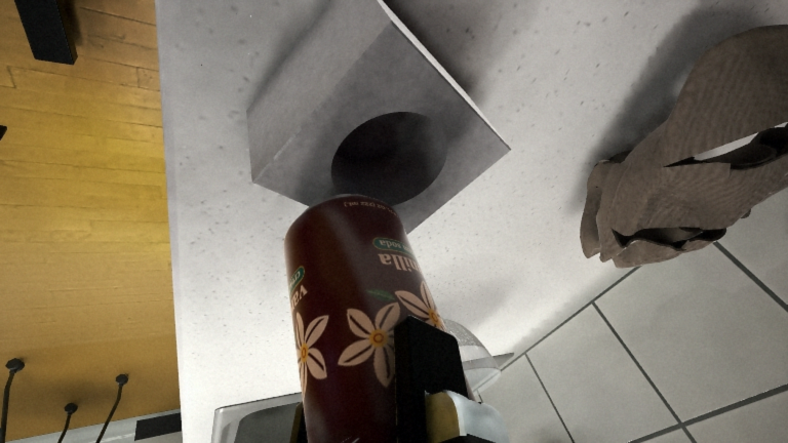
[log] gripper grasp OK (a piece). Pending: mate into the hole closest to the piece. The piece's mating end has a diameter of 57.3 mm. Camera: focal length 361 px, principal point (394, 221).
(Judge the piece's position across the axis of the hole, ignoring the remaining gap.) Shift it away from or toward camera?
Toward

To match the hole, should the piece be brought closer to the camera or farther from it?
Closer

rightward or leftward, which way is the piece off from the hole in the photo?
leftward
